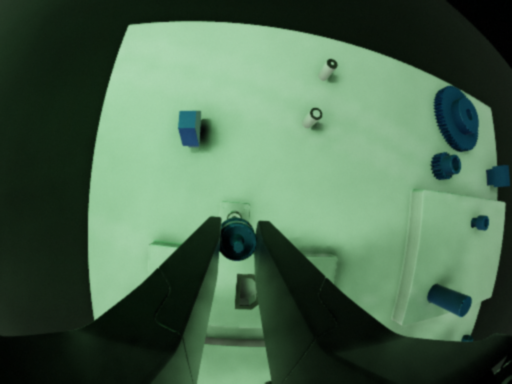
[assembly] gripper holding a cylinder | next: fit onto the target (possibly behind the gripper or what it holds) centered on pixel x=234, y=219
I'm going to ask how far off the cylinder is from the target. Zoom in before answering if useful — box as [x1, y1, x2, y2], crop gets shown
[180, 180, 280, 280]
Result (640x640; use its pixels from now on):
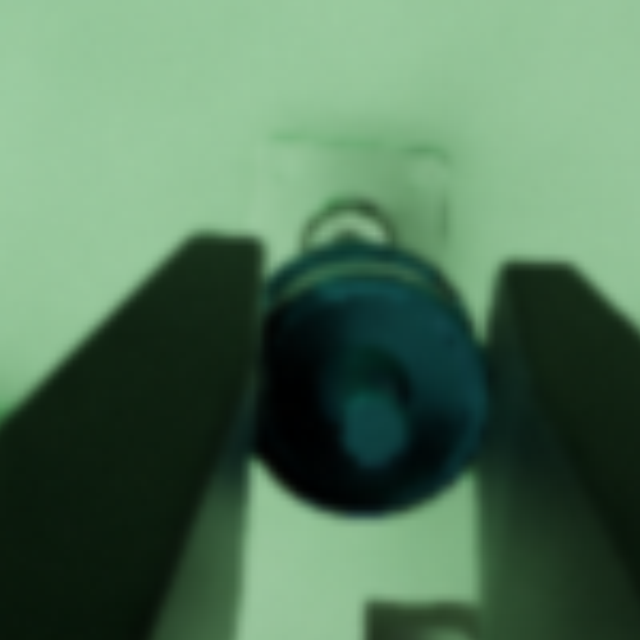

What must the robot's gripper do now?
Move the cylinder 3.2 mm toward the top of the picture. Then slide it straight on.

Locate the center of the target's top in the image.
[348, 253]

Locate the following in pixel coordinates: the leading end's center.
[357, 352]

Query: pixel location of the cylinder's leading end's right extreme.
[474, 350]

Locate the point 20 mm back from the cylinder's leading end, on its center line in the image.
[370, 419]

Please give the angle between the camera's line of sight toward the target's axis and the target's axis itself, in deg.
5°

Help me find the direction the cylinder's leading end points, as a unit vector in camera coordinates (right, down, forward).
[-0.12, 0.01, 0.99]

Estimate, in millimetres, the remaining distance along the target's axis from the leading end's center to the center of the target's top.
Can't tell exactly when looking along the axis: about 31 to 45 mm. A look from the side would settle it.

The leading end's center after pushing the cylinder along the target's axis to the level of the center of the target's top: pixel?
[354, 290]

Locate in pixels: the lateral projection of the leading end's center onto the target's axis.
[349, 302]

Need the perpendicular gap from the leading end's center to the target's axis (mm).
3.2 mm
